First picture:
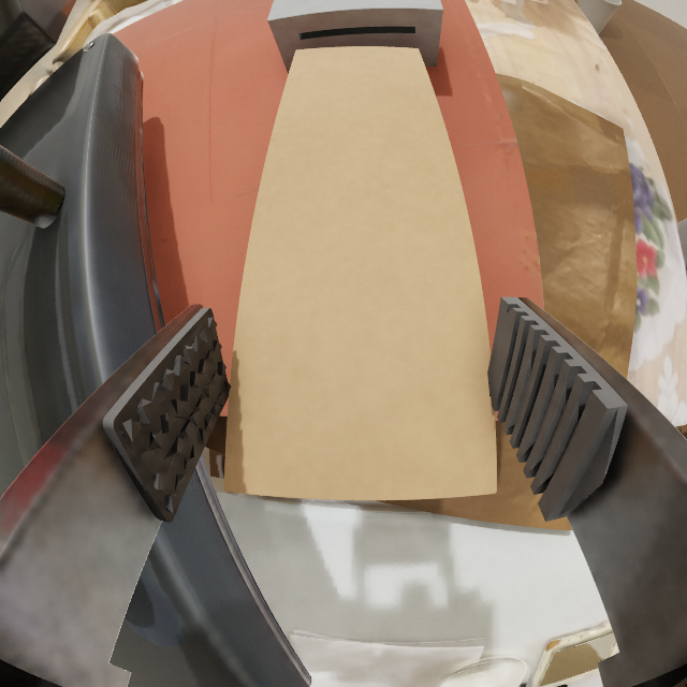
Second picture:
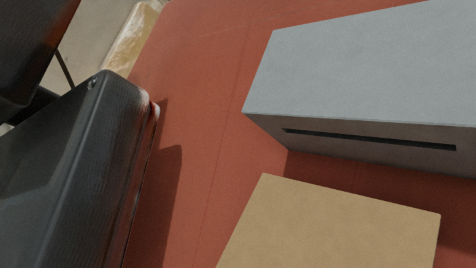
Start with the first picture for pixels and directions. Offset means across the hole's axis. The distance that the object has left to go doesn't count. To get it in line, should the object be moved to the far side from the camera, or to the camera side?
To the far side from the camera, 2.9 mm.

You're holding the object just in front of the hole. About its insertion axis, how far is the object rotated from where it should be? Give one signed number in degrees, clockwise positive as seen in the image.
+4.2°

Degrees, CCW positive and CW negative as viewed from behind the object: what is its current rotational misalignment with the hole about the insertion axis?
-4.2°

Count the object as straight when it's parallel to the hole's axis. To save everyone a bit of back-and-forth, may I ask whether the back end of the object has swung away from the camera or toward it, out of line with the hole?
Toward

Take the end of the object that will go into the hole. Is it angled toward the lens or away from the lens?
Away from the lens

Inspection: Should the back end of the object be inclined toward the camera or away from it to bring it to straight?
The back end should be inclined 14.1° away from the camera.
